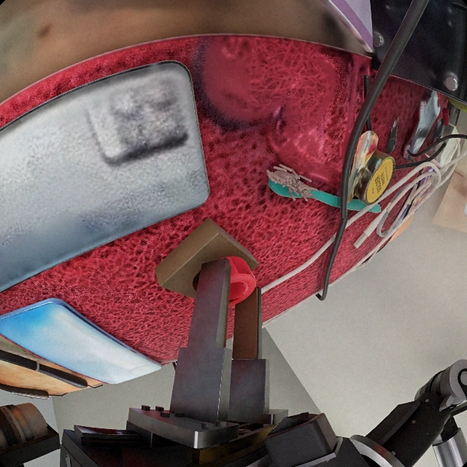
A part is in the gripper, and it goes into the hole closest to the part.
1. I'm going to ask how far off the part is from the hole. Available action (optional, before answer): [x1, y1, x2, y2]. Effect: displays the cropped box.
[160, 240, 260, 340]
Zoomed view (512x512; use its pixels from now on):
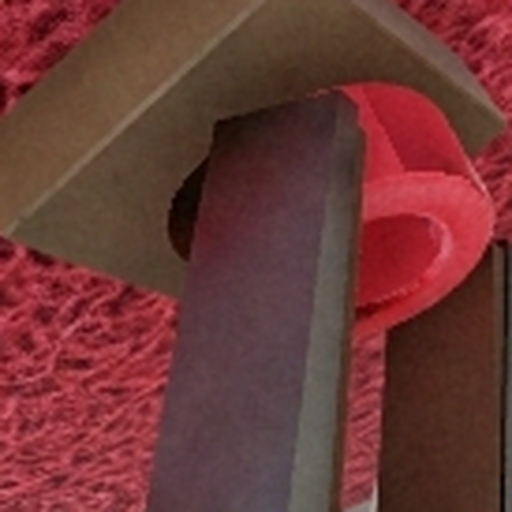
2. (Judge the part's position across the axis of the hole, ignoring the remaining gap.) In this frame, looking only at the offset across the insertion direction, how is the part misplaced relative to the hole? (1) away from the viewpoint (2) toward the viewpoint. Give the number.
2
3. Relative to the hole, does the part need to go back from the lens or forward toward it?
Back from the lens, 1.9 mm.
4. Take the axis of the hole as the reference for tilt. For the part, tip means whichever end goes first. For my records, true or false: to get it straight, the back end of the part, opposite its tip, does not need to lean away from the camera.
False
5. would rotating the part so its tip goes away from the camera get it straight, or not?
no
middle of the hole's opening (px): (286, 193)
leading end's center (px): (330, 171)
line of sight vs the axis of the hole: 56°
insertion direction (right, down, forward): [-0.44, -0.61, 0.66]
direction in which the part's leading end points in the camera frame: [-0.36, -0.61, 0.71]
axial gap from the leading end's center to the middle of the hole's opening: 1.5 mm
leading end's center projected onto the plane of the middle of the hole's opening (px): (325, 162)
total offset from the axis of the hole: 6.4 mm
